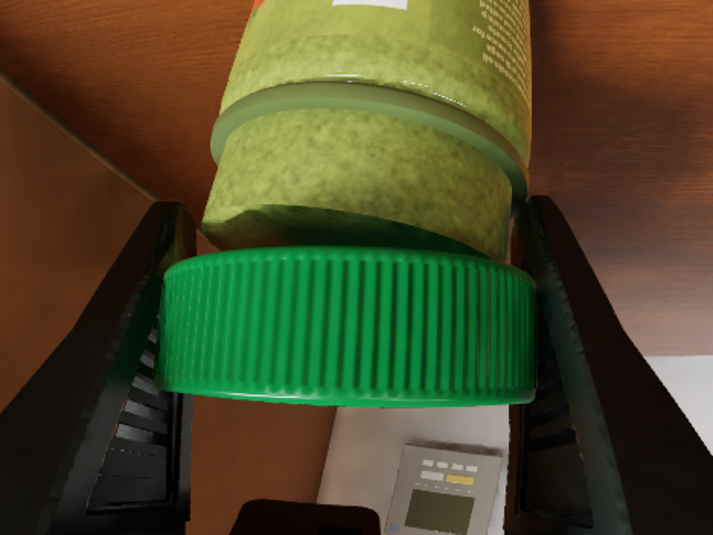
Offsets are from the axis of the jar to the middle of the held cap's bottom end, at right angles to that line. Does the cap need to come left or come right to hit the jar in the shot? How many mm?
Left, 1.1 mm
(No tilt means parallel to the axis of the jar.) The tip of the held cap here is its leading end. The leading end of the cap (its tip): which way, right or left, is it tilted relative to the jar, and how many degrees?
Left, 9°
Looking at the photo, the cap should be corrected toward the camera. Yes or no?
No
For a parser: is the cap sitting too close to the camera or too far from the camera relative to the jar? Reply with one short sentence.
It is too close to the camera.
